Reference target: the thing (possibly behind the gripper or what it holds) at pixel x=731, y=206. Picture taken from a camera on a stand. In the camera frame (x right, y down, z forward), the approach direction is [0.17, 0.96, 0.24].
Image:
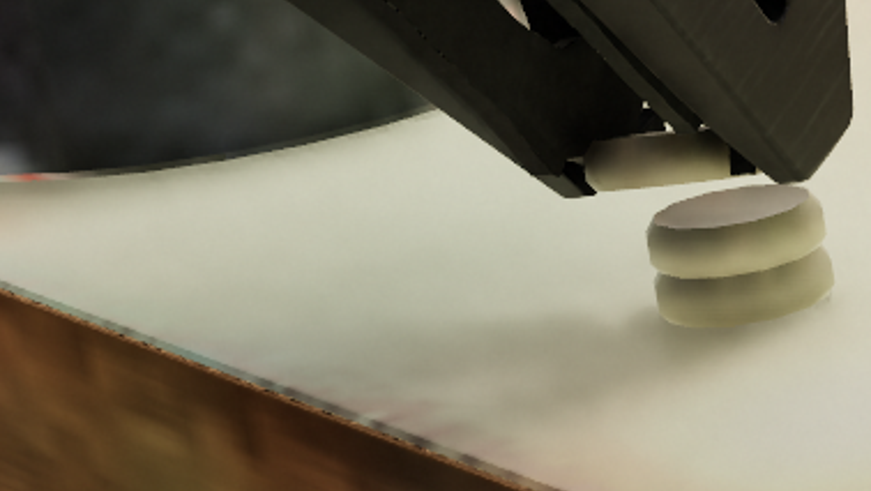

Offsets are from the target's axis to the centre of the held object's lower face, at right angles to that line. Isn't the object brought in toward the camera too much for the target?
Yes
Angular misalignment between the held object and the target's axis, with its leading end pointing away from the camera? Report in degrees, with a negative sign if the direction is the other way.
-11
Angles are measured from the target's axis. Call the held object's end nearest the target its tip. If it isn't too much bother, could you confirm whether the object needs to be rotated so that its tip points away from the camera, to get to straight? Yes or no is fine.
Yes
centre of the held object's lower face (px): [679, 182]
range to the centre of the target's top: 59.0 cm
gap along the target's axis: 4.4 mm
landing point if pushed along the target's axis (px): [688, 230]
